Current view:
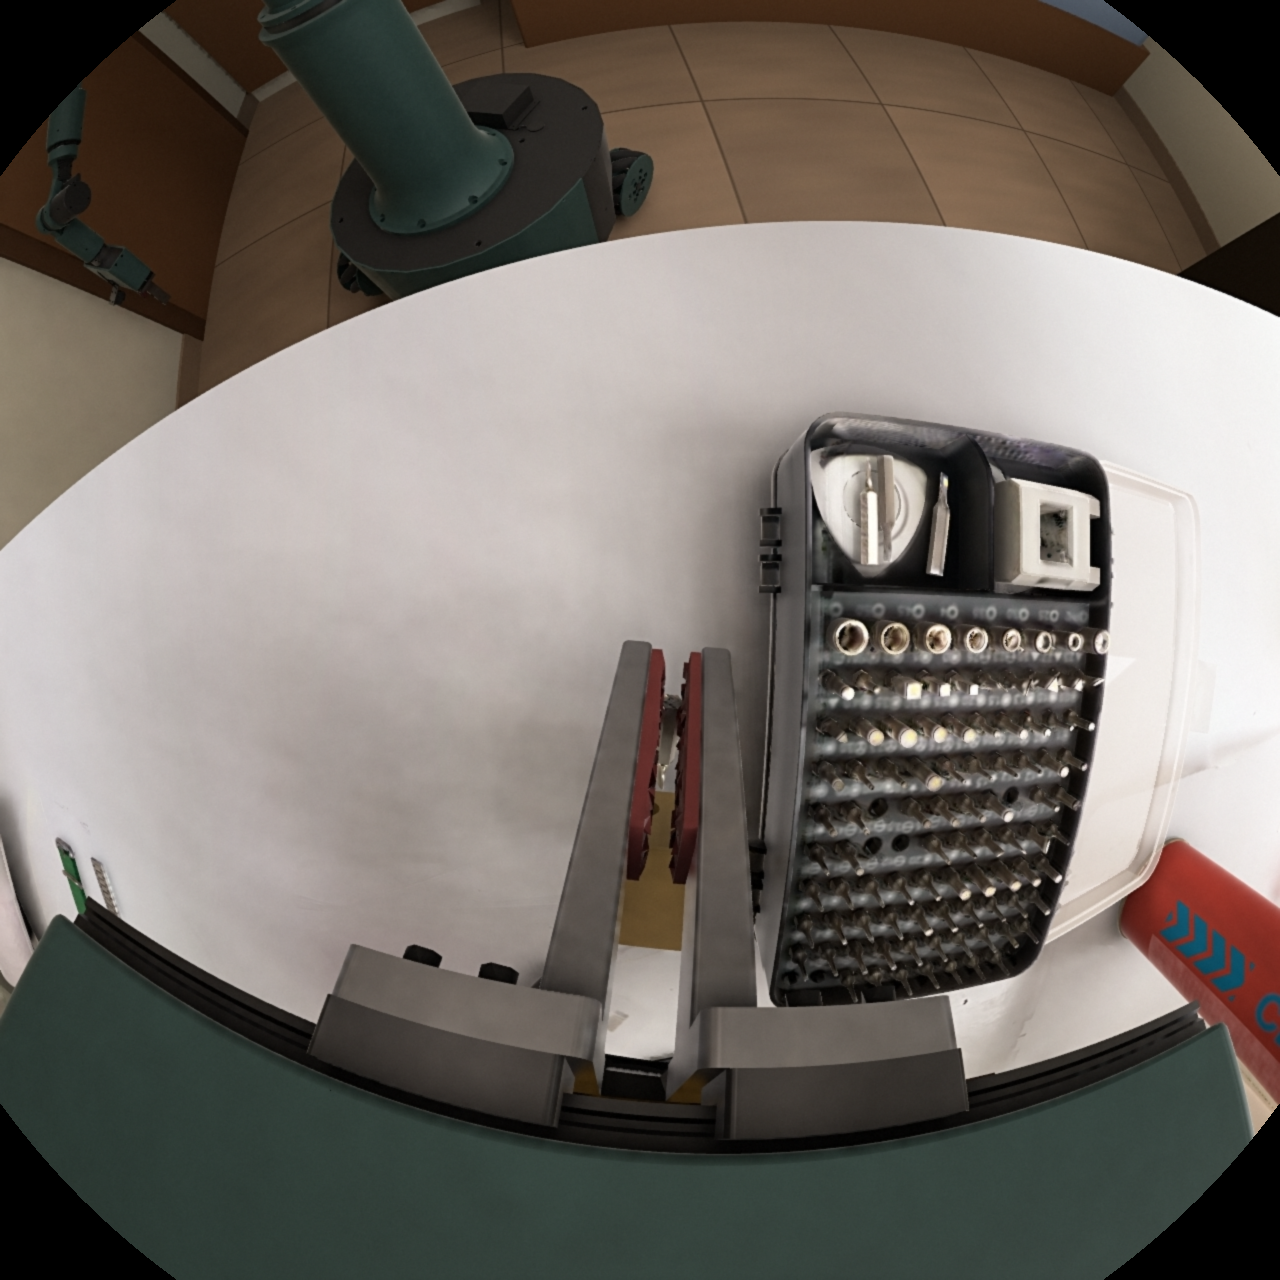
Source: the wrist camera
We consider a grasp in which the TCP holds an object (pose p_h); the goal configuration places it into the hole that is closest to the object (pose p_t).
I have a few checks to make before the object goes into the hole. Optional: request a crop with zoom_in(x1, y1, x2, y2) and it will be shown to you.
zoom_in(560, 630, 790, 860)
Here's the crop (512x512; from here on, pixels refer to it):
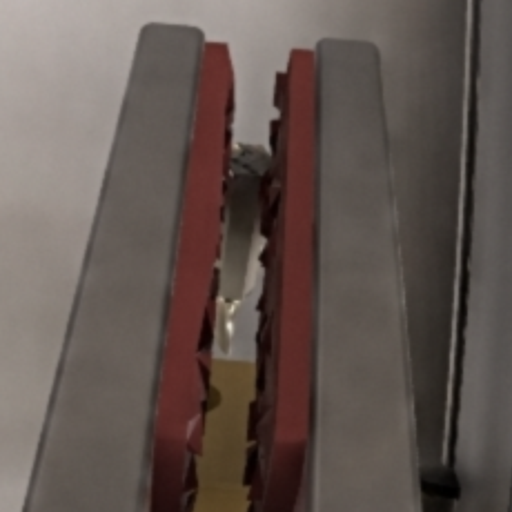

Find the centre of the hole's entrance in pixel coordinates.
(196, 397)

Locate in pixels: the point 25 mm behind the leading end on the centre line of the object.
(248, 164)

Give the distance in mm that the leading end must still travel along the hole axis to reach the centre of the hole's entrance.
5.4 mm

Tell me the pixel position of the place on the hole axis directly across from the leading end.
(197, 356)

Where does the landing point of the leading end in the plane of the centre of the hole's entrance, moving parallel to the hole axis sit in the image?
(219, 385)

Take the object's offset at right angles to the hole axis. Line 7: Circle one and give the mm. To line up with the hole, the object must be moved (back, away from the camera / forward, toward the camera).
Forward, toward the camera, 2.1 mm

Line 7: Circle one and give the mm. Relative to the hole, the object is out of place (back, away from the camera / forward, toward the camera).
Back, away from the camera, 2.1 mm

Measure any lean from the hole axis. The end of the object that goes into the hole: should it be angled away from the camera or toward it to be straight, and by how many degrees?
Toward the camera, 14°

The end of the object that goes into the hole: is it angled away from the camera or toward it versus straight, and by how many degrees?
Away from the camera, 14°

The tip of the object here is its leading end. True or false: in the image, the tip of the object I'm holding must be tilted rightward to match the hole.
True

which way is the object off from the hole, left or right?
right

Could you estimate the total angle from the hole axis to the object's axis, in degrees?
14°
